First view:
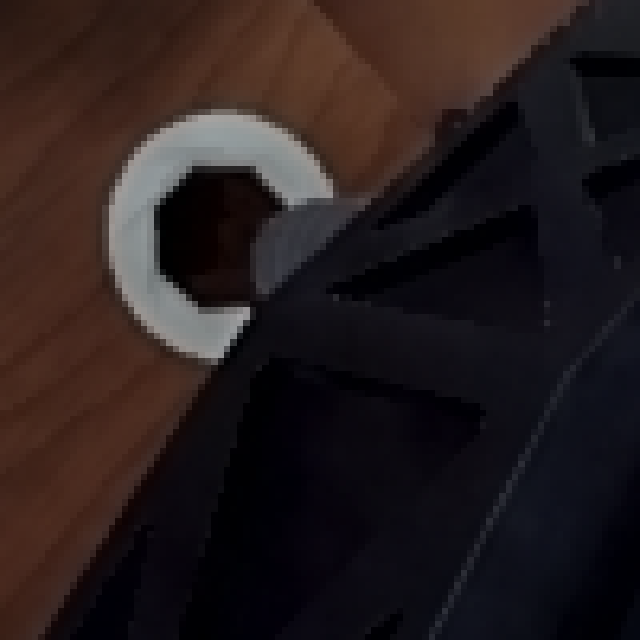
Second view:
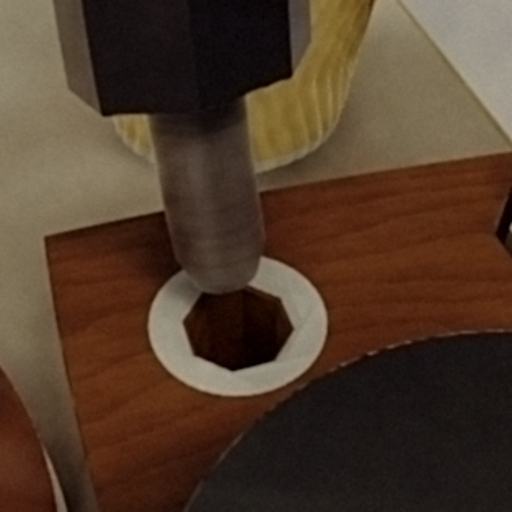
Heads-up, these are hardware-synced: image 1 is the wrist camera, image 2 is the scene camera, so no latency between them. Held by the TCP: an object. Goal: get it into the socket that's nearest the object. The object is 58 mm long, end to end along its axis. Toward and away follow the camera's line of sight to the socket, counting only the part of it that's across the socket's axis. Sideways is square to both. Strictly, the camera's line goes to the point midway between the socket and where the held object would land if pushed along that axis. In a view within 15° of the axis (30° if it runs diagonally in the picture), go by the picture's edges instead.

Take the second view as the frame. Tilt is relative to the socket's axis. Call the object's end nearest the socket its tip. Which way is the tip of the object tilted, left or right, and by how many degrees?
Right, 9.3 degrees

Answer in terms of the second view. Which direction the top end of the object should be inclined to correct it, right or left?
It should be inclined to the right.

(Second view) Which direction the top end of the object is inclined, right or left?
It is inclined to the left.

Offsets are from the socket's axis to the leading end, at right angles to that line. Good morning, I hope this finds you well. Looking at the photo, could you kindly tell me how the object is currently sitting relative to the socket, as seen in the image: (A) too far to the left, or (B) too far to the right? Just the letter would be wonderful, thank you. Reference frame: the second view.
A

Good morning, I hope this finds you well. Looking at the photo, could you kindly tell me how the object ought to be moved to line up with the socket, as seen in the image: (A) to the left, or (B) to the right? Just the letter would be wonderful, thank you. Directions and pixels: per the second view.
B

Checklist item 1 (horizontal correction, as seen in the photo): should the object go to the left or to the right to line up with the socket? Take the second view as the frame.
Right

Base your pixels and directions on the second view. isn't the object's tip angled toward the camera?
yes

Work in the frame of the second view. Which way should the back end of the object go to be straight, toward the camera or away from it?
Toward the camera, by 11.3°.

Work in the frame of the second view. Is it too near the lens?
No

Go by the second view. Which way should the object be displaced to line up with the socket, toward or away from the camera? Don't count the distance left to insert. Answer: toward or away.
toward

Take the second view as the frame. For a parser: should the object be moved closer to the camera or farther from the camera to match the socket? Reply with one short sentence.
It should be moved closer to the camera.
